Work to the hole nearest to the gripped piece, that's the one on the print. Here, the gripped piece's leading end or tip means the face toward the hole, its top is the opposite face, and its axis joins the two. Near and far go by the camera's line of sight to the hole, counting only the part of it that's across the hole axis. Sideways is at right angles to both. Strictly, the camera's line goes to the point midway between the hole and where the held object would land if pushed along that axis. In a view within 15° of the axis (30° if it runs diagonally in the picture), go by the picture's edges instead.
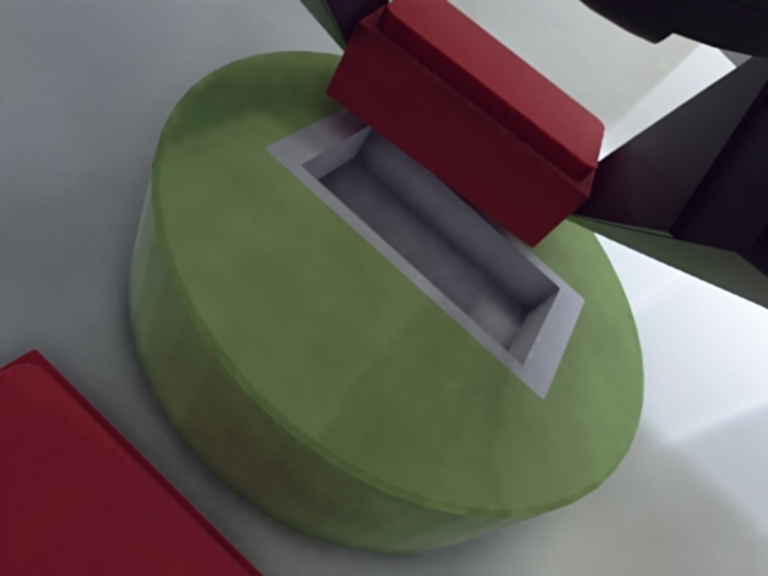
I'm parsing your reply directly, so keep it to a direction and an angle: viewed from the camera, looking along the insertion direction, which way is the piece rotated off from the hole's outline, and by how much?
counterclockwise 8°
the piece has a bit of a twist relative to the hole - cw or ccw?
ccw
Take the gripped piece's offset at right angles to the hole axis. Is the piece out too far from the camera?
Yes
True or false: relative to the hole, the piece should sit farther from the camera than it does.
False
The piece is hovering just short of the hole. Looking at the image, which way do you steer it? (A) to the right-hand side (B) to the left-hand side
A
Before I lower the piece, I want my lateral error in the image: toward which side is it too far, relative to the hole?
The left.
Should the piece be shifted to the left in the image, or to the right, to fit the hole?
It should be shifted to the right.
